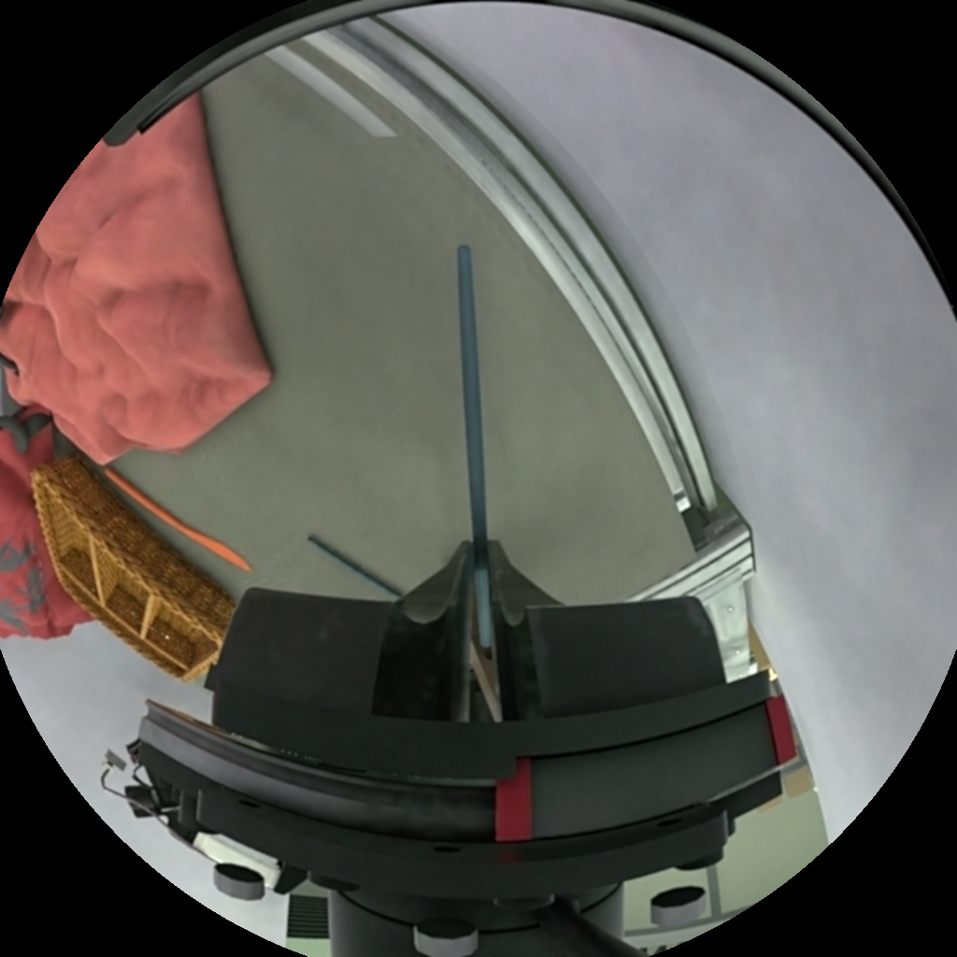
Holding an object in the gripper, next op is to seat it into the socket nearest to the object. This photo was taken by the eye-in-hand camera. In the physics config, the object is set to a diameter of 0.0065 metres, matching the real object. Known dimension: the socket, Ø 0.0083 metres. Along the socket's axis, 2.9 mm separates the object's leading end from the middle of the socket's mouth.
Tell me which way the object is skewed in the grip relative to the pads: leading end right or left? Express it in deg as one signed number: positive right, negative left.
0.3
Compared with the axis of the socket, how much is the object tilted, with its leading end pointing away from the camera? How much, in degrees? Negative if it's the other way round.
0.3
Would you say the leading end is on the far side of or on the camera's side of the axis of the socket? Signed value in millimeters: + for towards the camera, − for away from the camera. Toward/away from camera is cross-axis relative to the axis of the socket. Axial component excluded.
-6.1
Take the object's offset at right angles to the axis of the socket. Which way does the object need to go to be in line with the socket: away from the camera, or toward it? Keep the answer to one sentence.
It needs to go toward the camera.
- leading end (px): [486, 643]
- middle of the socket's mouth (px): [490, 653]
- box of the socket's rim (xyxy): [483, 647, 497, 660]
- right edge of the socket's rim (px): [497, 653]
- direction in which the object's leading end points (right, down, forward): [0.04, 0.82, 0.58]
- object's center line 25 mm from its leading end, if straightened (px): [485, 621]
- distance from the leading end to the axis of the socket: 6.5 mm
